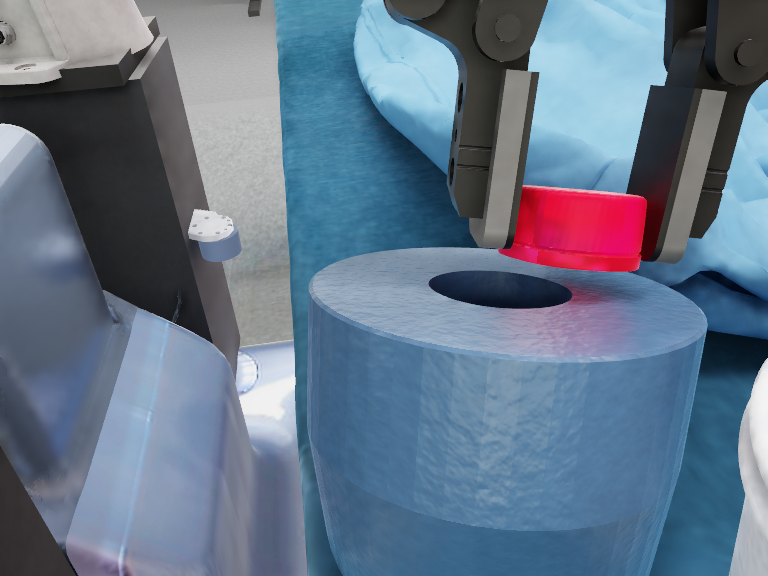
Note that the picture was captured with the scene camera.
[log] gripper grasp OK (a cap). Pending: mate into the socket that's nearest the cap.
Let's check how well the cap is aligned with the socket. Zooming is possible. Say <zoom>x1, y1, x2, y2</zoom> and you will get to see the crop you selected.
<zoom>320, 60, 750, 490</zoom>
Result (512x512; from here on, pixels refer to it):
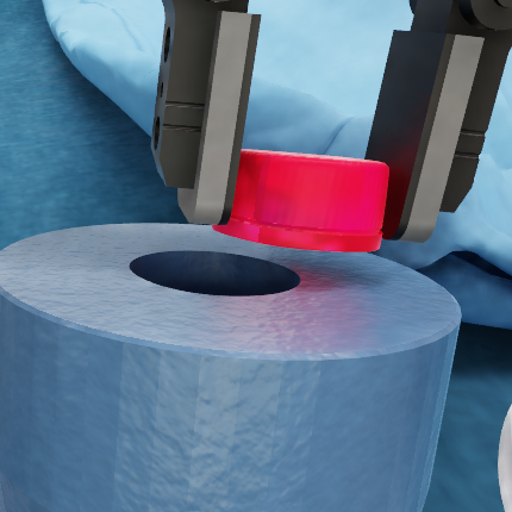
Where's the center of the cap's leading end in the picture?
[293, 238]
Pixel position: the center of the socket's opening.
[213, 271]
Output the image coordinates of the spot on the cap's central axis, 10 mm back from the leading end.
[301, 187]
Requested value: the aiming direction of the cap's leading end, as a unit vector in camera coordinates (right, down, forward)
[-0.09, 0.98, 0.19]
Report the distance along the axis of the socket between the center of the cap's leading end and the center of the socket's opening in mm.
7 mm
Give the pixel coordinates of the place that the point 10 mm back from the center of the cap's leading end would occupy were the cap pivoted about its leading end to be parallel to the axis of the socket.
[299, 187]
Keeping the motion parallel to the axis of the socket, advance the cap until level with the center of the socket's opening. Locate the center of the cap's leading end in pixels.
[289, 272]
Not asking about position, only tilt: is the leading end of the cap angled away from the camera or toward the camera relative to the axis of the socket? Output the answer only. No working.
Toward
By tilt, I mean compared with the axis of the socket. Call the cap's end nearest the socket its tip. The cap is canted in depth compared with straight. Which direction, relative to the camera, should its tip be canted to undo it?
Away from the camera
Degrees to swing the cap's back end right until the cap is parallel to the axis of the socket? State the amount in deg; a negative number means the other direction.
-2
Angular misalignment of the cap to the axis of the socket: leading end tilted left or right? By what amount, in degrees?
2° left
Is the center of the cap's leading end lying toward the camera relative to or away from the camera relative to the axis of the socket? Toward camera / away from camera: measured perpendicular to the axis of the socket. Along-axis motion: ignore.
Away
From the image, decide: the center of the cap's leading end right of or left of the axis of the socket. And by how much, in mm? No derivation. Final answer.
14 mm right
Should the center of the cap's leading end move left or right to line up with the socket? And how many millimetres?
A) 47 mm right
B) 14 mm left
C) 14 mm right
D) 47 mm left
B
